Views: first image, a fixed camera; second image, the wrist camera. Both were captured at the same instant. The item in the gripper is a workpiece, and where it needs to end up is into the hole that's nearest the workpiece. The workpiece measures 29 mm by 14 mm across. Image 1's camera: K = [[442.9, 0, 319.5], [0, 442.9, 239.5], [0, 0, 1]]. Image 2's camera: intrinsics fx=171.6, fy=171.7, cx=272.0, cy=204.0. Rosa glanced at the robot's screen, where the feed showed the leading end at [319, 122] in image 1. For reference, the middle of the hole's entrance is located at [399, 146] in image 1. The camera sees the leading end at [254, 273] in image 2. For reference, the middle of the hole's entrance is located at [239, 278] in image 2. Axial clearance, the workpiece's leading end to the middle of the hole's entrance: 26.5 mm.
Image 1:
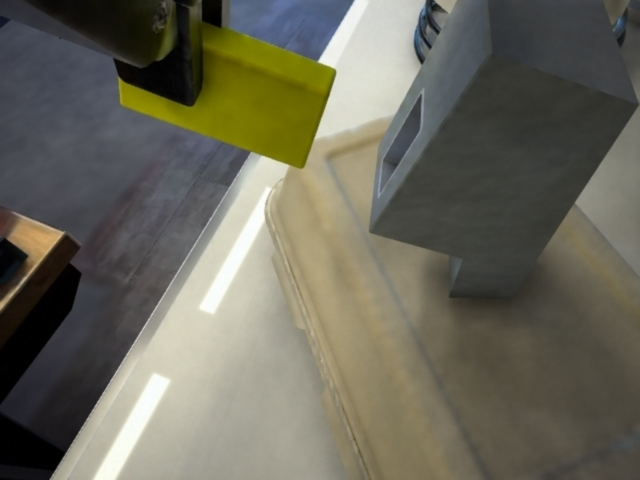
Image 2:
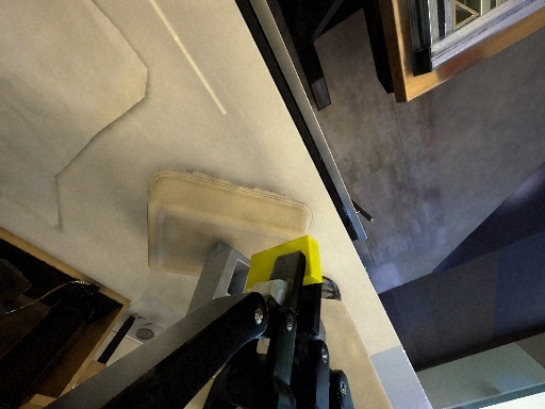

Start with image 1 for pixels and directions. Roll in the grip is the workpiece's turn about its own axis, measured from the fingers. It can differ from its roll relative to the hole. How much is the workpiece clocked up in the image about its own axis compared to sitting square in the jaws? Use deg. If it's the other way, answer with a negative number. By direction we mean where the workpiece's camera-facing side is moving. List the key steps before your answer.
Across its leading end, its midline runs from [307, 157] to [334, 80]
Square in the fingers, that would run from [310, 148] to [331, 90]
So it's rolled about 17° up in the image
Answer: 17
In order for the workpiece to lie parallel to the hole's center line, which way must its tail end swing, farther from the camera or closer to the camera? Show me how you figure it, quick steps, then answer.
Leading end at [319, 122]
30 mm back along its center line: [223, 87]
If it were straight, that would be at [220, 91]
The difference has a component of 0.9 px farther from the camera
At about 0.56 px/mm, that's 0.9 / 0.56 = 1.6 mm
Its tail end leans asin(1.6 / 30) = 3° that way, so its leading end points closer to the camera
Answer: closer
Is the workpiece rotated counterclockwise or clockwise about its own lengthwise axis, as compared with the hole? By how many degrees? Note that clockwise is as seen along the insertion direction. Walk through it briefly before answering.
Across its leading end, its midline runs from [307, 157] to [334, 80]
Matched to the hole, that would run from [308, 154] to [333, 84]
So it's rolled about 7° counterclockwise
Answer: counterclockwise, 7 degrees
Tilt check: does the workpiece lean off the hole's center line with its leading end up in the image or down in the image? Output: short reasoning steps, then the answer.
Leading end at [319, 122]
30 mm back along its center line: [223, 87]
If it were straight, that would be at [220, 91]
The difference has a component of 5.2 px up in the image
At about 3.56 px/mm, that's 5.2 / 3.56 = 1.5 mm
Its tail end leans asin(1.5 / 30) = 3° that way, so its leading end points down in the image
Answer: down
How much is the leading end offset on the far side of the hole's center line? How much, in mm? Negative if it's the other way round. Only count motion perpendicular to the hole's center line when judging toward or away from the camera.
-4.2
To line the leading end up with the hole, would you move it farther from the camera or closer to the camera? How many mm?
farther, 4.2 mm
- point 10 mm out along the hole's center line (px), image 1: [369, 137]
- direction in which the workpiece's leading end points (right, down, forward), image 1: [0.94, 0.32, 0.10]
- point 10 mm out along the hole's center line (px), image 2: [245, 276]
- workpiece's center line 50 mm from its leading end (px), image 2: [304, 260]
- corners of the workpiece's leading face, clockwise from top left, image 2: [250, 254], [261, 260], [257, 294], [245, 290]
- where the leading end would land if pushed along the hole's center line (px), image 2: [235, 280]
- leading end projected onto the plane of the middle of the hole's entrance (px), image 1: [402, 147]
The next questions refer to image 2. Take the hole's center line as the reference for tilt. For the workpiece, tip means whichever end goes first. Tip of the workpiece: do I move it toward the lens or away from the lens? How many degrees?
Away from the lens, 3°
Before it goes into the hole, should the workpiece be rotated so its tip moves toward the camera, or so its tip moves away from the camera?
It should be rotated so its tip moves away from the camera.
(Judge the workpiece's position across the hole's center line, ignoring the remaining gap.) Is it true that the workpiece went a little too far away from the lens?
No
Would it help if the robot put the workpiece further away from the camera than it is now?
Yes
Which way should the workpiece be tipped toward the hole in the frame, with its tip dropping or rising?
dropping
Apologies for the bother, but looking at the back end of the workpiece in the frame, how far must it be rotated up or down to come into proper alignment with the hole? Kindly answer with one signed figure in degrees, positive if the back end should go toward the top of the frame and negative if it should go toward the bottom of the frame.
+3°
